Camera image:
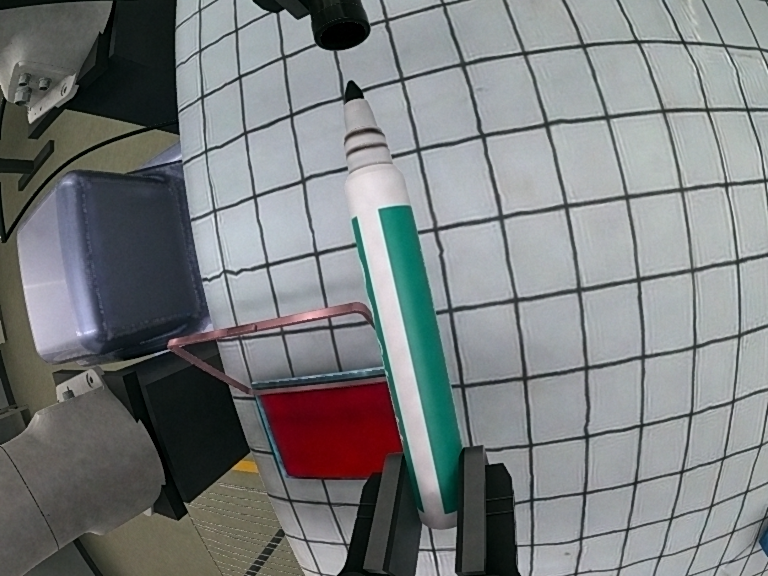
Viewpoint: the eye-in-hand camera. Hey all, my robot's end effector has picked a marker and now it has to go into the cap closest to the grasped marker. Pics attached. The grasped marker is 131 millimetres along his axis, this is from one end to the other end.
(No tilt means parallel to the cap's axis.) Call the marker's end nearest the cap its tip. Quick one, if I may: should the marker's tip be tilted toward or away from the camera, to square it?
Toward
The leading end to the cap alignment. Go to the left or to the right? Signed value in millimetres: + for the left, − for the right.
-1
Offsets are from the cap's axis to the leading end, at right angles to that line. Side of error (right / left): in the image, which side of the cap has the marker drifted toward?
Left
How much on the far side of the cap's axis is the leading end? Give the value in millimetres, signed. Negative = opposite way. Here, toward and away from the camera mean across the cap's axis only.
8
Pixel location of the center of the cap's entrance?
[343, 35]
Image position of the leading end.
[350, 81]
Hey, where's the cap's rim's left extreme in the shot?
[320, 41]
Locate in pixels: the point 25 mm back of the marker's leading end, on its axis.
[368, 158]
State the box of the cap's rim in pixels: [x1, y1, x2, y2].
[320, 22, 365, 48]
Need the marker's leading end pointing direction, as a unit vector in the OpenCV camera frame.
[-0.22, -0.98, -0.02]
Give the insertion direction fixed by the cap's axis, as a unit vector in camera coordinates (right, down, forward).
[-0.23, -0.97, -0.06]
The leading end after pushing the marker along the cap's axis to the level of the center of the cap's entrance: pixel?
[342, 50]
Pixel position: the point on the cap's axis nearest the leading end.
[351, 67]
